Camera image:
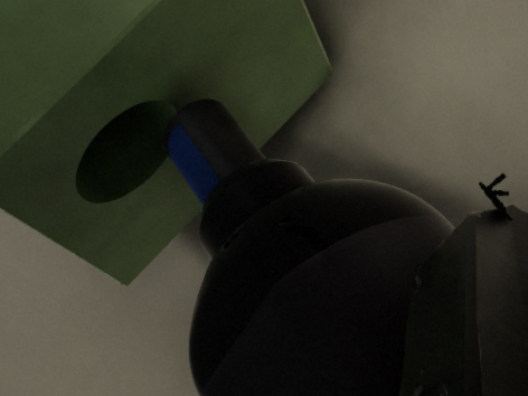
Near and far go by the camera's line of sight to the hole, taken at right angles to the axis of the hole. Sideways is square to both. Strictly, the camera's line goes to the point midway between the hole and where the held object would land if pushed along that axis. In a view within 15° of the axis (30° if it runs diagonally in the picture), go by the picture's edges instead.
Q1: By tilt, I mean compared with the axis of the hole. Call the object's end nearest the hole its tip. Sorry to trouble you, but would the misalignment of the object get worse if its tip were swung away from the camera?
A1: Yes

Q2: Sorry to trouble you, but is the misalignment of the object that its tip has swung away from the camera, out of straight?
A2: Yes

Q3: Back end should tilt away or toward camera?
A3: away

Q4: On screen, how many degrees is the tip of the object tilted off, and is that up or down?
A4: 9°, up

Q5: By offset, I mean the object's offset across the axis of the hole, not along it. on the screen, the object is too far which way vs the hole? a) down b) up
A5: b

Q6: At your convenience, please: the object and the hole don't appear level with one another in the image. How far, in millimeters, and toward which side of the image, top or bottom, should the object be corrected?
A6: Toward the bottom, 9 mm

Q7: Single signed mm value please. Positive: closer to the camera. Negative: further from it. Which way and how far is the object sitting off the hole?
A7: -2

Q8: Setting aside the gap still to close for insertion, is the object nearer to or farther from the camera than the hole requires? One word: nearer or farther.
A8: farther
